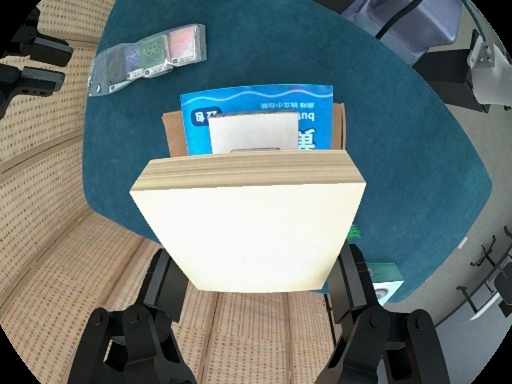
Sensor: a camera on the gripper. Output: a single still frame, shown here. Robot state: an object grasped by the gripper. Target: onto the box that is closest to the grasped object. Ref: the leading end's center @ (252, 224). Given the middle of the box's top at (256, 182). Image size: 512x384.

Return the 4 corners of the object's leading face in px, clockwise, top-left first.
(150, 160), (345, 147), (317, 261), (202, 263)
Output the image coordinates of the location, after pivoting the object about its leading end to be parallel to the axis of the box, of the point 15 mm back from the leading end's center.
(250, 247)
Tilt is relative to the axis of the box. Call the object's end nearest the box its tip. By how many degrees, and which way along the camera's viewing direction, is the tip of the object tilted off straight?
13° toward the camera
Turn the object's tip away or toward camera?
away
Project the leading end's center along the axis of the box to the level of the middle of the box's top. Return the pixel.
(258, 167)
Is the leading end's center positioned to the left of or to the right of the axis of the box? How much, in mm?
0.0 mm
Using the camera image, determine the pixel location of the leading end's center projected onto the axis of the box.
(250, 246)
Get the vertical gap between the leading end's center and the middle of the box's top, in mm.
75.3 mm
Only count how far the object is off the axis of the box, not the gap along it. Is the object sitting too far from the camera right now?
No
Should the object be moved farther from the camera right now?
Yes
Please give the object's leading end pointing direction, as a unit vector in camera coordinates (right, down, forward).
[0.03, -0.65, 0.76]
